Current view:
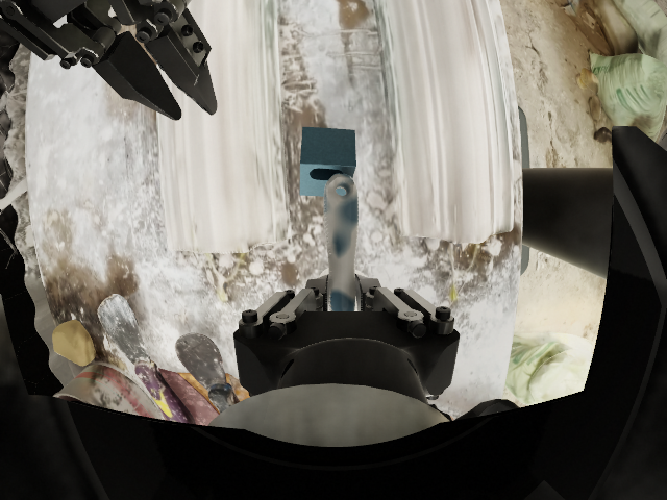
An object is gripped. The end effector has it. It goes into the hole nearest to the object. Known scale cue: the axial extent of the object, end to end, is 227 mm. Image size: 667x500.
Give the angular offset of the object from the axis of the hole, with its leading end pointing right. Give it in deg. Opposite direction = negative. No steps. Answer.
-1.4
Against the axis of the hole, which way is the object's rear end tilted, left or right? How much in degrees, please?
1.4° right
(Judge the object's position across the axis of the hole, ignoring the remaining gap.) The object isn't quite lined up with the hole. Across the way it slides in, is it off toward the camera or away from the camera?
toward
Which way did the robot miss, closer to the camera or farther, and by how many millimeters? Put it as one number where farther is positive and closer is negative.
-3.0 mm
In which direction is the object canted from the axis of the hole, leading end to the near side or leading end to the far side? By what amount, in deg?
7.8° to the near side
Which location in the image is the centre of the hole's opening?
[326, 174]
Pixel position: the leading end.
[340, 174]
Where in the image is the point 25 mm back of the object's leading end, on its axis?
[341, 205]
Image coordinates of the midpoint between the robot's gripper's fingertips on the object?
[341, 277]
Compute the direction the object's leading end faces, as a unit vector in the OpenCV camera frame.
[-0.02, -0.98, 0.20]
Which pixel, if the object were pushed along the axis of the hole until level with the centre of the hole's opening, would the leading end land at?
[340, 172]
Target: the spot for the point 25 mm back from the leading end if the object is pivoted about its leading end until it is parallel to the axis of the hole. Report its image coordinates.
[341, 203]
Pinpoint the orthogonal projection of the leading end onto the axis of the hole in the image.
[326, 176]
